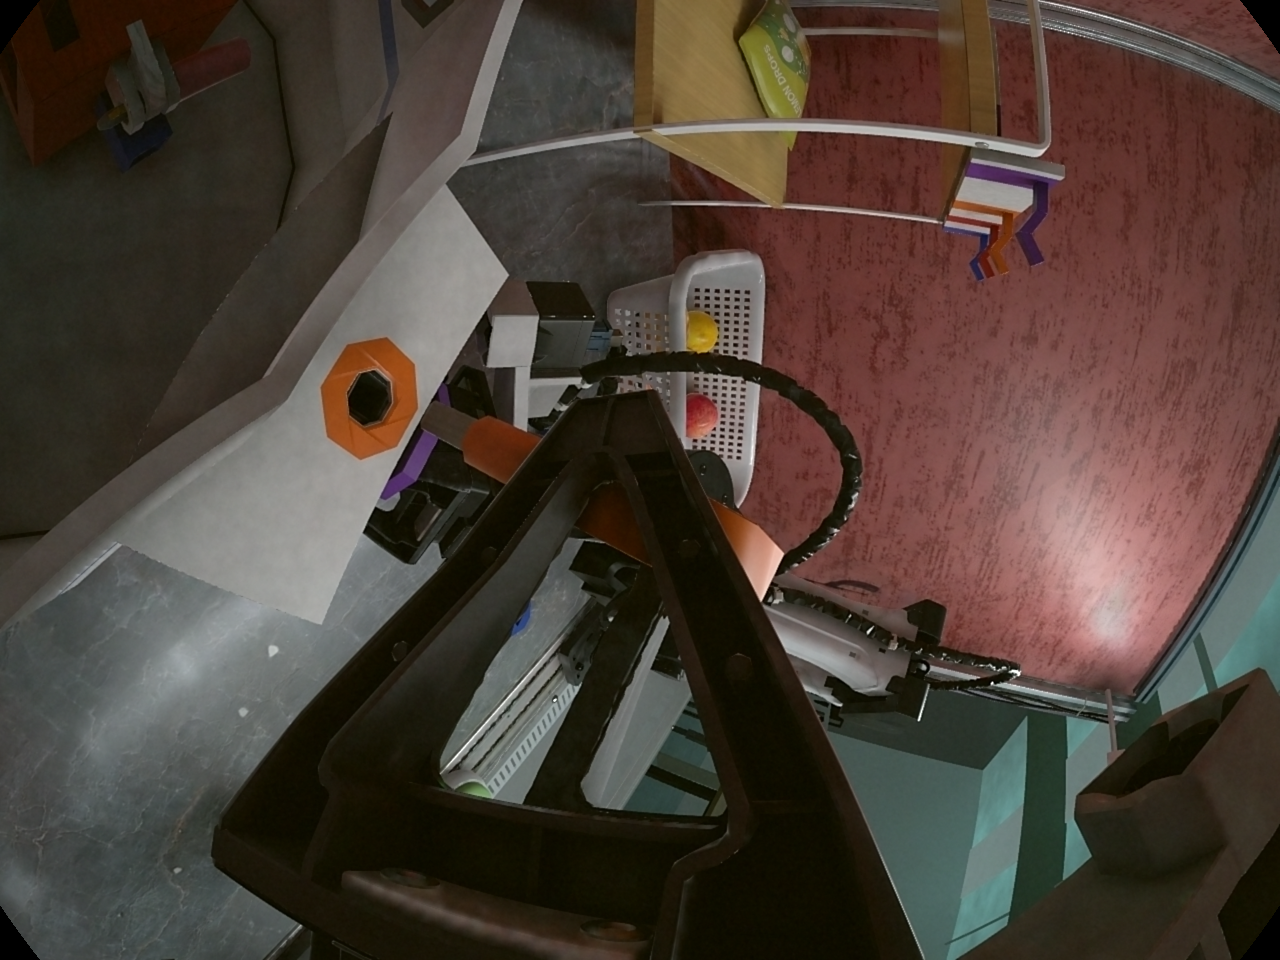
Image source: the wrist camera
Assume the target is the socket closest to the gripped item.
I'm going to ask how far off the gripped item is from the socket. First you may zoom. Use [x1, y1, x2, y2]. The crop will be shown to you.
[260, 270, 540, 550]
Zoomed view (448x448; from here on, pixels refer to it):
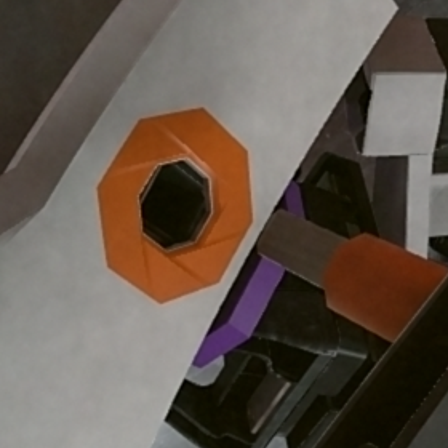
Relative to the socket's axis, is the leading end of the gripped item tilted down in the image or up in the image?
Up
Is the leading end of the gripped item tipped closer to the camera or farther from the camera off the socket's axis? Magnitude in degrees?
5 degrees farther
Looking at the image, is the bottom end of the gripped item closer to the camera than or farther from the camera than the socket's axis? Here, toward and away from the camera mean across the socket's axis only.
Farther
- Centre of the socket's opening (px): (179, 205)
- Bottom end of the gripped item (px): (275, 235)
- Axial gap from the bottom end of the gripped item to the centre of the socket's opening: 1.82 cm
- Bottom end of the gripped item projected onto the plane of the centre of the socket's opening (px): (212, 221)
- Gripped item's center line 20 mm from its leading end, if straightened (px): (361, 253)
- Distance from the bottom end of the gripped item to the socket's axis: 0.79 cm
